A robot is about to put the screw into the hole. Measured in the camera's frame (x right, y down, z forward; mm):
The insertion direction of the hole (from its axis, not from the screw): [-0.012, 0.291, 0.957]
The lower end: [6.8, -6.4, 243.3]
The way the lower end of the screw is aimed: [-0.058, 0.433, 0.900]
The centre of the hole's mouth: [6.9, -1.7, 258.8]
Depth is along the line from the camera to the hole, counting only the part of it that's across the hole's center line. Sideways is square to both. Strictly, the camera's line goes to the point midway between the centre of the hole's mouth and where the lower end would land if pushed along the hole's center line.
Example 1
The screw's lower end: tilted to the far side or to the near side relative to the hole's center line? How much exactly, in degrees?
9 deg to the near side
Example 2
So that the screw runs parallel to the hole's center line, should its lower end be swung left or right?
right
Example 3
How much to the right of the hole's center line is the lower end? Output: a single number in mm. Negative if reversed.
-0.2
